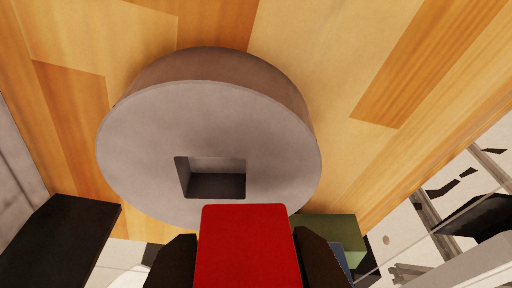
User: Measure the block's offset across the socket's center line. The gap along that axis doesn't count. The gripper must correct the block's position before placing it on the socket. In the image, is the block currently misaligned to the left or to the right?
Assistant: To the right
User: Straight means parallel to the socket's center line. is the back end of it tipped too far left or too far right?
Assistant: right
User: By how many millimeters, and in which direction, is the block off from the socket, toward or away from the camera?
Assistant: 2.5 mm toward the camera
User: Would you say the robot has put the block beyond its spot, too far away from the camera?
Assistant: No
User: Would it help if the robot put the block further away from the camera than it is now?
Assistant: Yes
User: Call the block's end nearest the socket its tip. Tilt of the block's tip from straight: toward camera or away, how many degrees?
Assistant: Away, 2°
